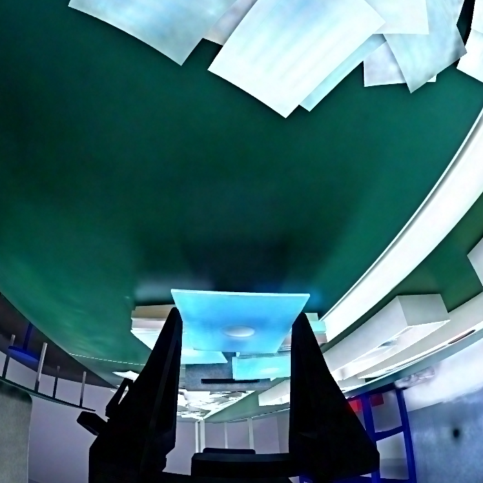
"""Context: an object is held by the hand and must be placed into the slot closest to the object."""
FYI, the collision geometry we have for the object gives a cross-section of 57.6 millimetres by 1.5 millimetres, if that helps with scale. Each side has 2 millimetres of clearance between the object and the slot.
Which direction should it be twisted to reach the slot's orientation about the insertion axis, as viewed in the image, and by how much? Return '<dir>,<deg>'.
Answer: counterclockwise,4
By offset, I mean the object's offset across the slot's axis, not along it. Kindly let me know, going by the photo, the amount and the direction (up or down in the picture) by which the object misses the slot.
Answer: Up, 3.2 mm
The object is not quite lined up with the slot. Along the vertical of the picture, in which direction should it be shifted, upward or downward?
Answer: Downward
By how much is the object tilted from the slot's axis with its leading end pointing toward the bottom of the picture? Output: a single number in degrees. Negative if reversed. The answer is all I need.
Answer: -1
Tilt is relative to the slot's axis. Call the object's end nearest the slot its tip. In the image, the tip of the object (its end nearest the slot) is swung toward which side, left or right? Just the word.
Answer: right
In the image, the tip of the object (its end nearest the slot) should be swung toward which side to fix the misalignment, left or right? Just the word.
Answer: left
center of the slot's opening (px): (230, 381)
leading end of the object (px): (235, 351)
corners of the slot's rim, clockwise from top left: (200, 378), (259, 377), (259, 382), (200, 383)
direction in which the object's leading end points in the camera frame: [-0.05, 0.62, 0.79]
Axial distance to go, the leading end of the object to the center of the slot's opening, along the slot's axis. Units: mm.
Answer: Hard to tell from nearly end-on: about 98 to 128 mm. A side view would help.
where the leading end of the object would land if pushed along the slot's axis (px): (229, 378)
